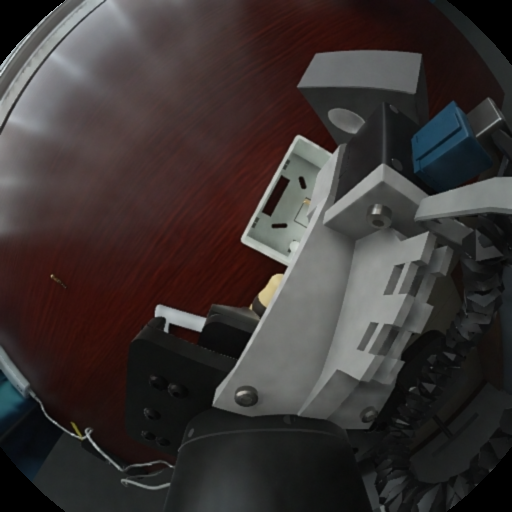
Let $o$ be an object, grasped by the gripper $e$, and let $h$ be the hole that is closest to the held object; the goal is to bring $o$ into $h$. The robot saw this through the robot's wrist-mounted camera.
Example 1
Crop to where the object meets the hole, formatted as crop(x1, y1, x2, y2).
crop(180, 30, 490, 340)
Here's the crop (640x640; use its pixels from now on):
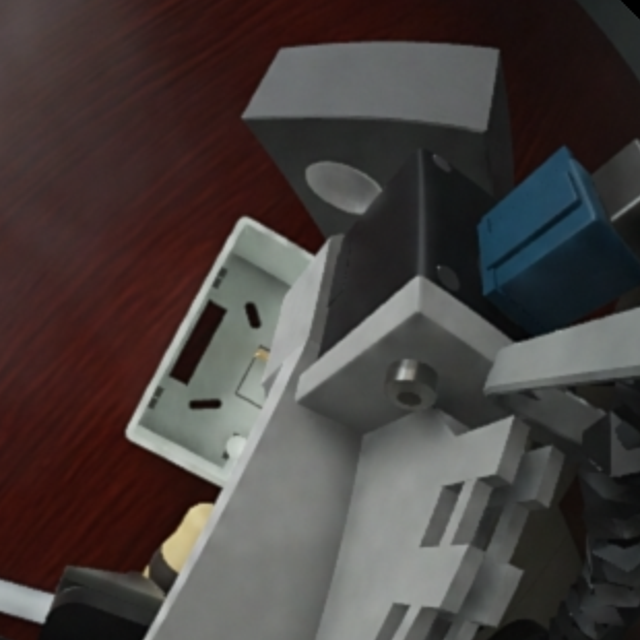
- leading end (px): [220, 511]
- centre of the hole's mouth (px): [345, 189]
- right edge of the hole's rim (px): [381, 205]
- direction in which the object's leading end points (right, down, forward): [0.38, -0.84, -0.39]
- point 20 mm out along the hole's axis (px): [325, 236]
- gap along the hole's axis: 111 mm
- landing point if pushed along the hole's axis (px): [360, 196]
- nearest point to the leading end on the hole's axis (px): [203, 503]

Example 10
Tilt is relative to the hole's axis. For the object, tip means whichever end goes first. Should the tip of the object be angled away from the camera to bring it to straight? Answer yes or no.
yes

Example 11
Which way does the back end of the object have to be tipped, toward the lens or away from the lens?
Toward the lens

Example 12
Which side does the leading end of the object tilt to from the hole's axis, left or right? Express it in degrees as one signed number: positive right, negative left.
2
